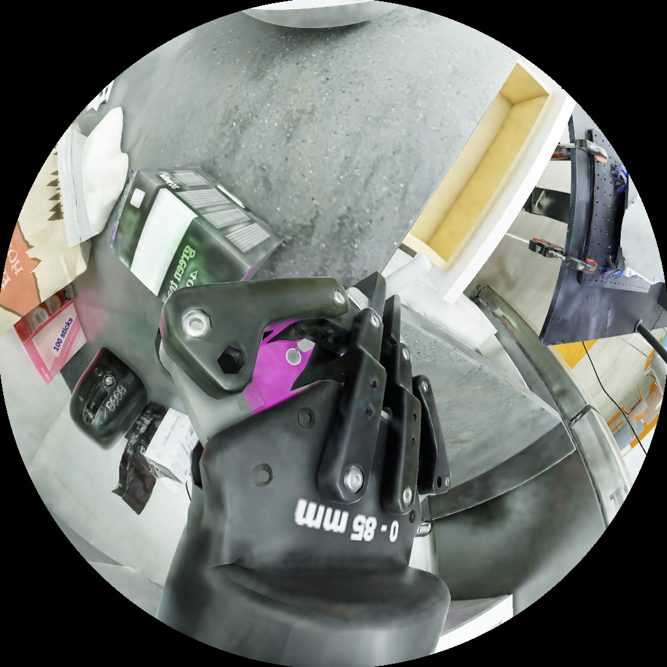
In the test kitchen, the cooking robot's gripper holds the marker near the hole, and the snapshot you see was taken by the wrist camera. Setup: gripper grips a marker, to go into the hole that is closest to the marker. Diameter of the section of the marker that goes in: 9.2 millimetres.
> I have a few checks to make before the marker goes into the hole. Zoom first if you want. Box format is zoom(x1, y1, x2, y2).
zoom(230, 290, 330, 390)
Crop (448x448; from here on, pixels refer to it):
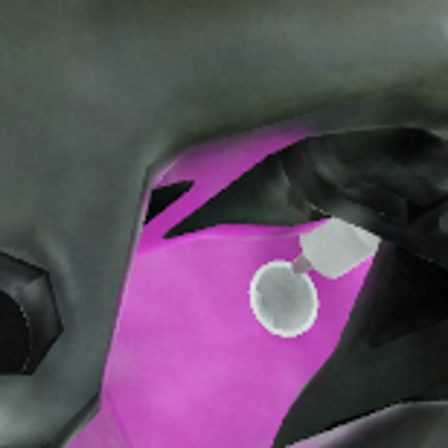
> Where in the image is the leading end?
(294, 270)
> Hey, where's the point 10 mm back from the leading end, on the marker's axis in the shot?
(337, 241)
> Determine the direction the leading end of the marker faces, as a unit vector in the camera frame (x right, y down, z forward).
[-0.73, 0.48, 0.48]
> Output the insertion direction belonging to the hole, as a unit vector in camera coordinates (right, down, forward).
[-0.62, 0.31, 0.73]
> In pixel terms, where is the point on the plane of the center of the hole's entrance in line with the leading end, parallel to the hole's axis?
(261, 287)
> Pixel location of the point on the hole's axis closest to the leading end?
(317, 282)
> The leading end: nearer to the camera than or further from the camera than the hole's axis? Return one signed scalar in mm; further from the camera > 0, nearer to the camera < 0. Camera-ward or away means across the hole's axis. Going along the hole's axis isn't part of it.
-3
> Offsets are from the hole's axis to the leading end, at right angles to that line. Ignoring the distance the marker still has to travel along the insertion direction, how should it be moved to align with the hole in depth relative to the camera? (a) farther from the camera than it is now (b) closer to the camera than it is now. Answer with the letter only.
a
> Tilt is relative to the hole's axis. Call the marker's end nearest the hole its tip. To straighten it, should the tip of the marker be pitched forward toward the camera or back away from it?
The tip should be pitched back away from the camera.
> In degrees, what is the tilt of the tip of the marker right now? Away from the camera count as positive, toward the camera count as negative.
-17°
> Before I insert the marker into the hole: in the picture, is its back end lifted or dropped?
Lifted
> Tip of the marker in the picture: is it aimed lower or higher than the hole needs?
lower
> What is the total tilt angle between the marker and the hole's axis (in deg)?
18°
